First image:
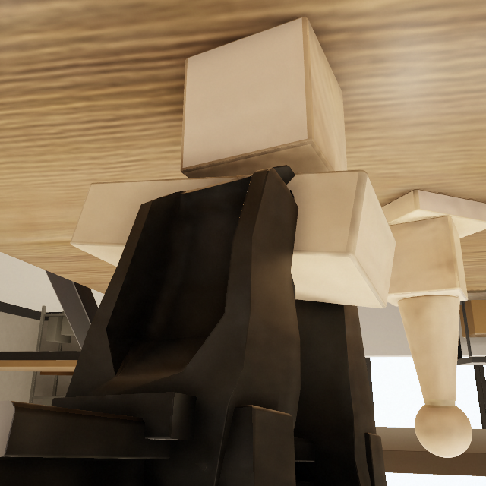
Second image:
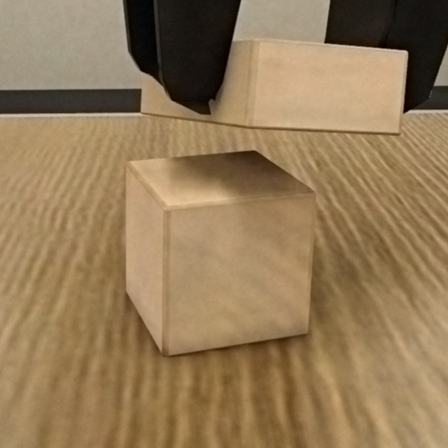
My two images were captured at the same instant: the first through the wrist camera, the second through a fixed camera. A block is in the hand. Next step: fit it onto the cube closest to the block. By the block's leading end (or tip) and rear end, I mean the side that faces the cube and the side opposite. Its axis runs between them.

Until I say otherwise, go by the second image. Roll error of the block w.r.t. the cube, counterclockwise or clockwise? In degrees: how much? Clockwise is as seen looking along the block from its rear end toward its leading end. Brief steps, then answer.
Across its leading end, its midline runs from (183, 120) to (316, 126)
Matched to the cube, that would run from (183, 120) to (317, 126)
So it's rolled about 2° counterclockwise
Answer: 2° counterclockwise

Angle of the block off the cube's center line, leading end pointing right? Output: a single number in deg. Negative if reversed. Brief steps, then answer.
Leading end at (252, 123)
10 mm back along its center line: (255, 72)
If it were straight, that would be at (253, 72)
The difference has a component of 2.6 px right
At about 5.18 px/mm, that's 2.6 / 5.18 = 0.5 mm
Its rear end leans asin(0.5 / 10) = 3° that way, so its leading end points left
Answer: -3

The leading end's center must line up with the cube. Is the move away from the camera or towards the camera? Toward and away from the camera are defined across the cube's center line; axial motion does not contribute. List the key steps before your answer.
The second image: leading end at (252, 123), cube at (215, 175)
The first image: leading end at (238, 210), cube at (268, 185)
Let g be the gap along the axis, d the offset away from the second image's camera, and s the offset to the right in the second image
s ≈ 6.9 mm
In the second image it looks 10.2 mm out along the axis: 0.95 g + 0.3 d - 0.01 s = 10.2
In the first image it looks -6.5 mm across the axis (right is positive): -1.0 d - 0.04 s = -6.5
Solving: g = 8.8 mm, d = 6.2 mm
Answer: Towards

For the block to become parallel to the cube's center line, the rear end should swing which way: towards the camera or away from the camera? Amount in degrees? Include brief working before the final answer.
Leading end at (252, 123)
10 mm back along its center line: (255, 72)
If it were straight, that would be at (253, 72)
The difference has a component of 2.0 px away from the camera
At about 0.96 px/mm, that's 2.0 / 0.96 = 2.1 mm
Its rear end leans asin(2.1 / 10) = 12° that way, so its leading end points towards the camera
Answer: 12° towards
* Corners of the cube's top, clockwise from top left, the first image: (176, 172), (313, 140), (351, 196), (238, 216)
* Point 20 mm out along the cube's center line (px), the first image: (269, 270)
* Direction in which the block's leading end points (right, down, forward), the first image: [0.22, -0.92, 0.32]
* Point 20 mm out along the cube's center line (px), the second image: (216, 72)
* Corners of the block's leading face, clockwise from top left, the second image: (139, 114), (254, 119), (403, 136), (247, 129)
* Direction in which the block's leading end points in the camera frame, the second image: [-0.06, 0.99, 0.15]
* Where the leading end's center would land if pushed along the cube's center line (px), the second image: (251, 166)
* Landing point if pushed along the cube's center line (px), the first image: (238, 172)

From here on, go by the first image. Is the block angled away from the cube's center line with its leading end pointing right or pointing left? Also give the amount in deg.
13° right
